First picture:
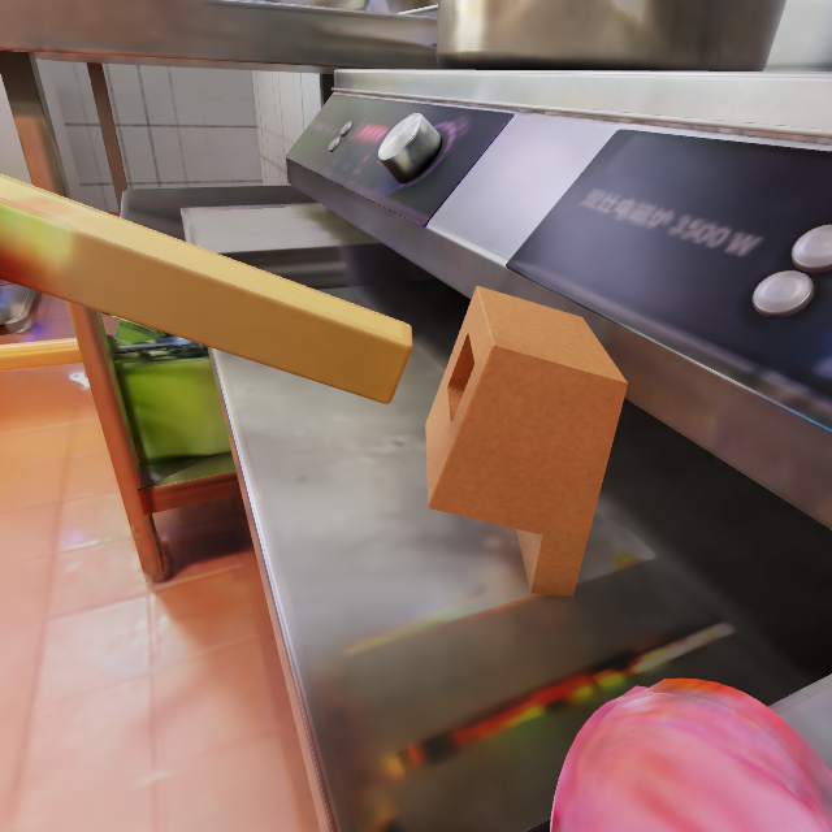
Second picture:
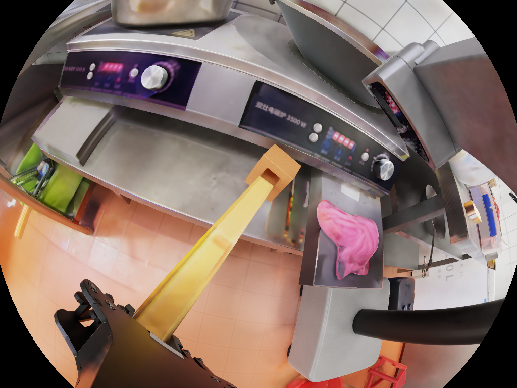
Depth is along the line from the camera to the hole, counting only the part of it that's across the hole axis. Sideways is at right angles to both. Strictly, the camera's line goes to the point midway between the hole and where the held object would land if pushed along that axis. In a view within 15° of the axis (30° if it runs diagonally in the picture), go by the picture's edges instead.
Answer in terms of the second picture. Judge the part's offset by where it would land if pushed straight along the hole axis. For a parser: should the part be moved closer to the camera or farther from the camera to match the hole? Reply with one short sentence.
It should be moved closer to the camera.
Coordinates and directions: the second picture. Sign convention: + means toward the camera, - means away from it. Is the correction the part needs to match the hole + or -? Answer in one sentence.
The correction is +.
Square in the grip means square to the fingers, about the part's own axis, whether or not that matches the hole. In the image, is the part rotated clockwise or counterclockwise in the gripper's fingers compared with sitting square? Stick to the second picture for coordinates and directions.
counterclockwise
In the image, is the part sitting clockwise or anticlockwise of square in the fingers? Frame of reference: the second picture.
anticlockwise
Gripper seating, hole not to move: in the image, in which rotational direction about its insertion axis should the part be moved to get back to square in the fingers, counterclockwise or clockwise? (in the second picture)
Clockwise
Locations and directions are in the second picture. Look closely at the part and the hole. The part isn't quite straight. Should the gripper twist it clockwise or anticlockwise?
clockwise
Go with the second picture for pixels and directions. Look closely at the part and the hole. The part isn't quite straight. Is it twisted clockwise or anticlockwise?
anticlockwise
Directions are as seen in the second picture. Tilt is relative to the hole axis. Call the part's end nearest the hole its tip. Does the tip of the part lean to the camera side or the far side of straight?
It leans to the far side, by 4°.
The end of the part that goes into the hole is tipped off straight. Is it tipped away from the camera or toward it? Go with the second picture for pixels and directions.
away
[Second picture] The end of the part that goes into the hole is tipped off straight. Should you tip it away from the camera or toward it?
toward
